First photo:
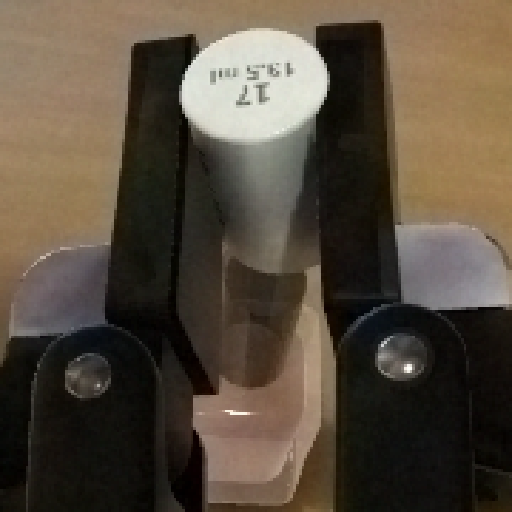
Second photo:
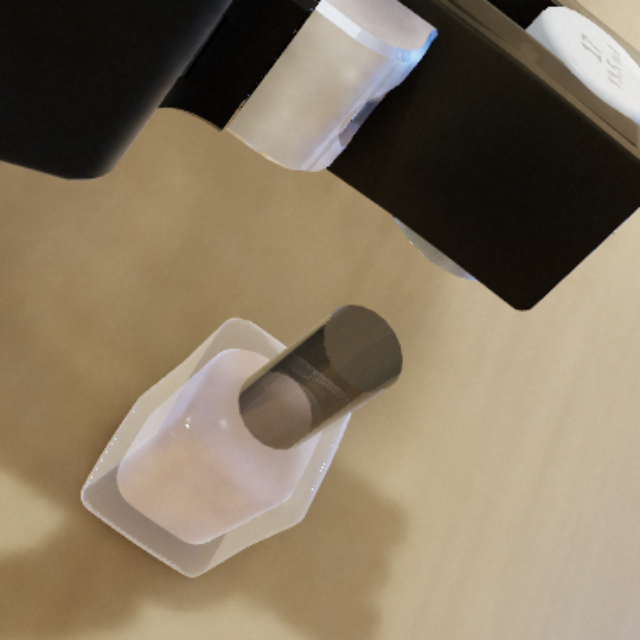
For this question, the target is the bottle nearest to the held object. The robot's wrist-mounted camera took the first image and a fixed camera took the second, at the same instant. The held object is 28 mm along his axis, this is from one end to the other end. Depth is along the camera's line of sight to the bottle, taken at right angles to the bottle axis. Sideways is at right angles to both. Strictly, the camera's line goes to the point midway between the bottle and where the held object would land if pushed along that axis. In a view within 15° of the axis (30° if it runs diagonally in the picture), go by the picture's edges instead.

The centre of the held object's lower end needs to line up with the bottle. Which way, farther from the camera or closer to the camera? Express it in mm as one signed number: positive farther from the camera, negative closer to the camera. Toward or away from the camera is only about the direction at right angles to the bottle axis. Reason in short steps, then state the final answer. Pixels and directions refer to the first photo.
The first photo: leading end at (285, 218), bottle at (265, 279)
The second photo: leading end at (441, 224), bottle at (364, 347)
Let g be the gap along the axis, d the offset away from the first photo's camera, and s the offset to the right in the first photo
s ≈ 0.9 mm
In the first photo it looks 8.3 mm out along the axis: 0.54 g + 0.84 d = 8.3
In the second photo it looks -6.8 mm across the axis (down is positive): 0.97 d + 0.22 s = -6.8
Solving: g = 26.6 mm, d = -7.2 mm
Answer: 7.2
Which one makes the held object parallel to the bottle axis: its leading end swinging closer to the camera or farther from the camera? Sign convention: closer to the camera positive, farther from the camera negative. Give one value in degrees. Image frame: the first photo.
4
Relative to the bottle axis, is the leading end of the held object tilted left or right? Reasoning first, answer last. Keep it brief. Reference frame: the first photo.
Leading end at (285, 218)
20 mm back along its center line: (262, 123)
If it were straight, that would be at (307, 118)
The difference has a component of 42.4 px left
At about 8.66 px/mm, that's 42.4 / 8.66 = 4.9 mm
Its rear end leans asin(4.9 / 20) = 14° that way, so its leading end points right
Answer: Right
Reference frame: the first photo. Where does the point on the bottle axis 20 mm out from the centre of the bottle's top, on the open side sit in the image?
(281, 203)
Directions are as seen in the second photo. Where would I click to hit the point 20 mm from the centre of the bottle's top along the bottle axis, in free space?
(451, 286)
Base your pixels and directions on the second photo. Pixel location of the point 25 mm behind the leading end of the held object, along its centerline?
(589, 76)
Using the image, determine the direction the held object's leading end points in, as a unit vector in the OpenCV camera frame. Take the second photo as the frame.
[-0.58, 0.58, 0.57]
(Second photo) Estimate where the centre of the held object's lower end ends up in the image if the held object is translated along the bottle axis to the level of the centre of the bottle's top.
(324, 314)
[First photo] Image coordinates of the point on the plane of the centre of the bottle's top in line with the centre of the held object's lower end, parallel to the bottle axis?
(262, 320)
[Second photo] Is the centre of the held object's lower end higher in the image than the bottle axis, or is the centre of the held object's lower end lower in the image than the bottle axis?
Higher
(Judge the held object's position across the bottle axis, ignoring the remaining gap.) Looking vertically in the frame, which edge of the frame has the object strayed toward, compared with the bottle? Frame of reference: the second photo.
The top edge
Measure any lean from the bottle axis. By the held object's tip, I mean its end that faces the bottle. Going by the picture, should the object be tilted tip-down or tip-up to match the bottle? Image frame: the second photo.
tip-up
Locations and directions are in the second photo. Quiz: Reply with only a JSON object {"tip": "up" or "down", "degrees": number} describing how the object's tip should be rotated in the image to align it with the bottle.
{"tip": "up", "degrees": 7}
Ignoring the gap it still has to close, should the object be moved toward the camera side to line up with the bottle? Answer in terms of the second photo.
No
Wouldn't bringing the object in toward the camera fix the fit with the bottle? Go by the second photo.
No
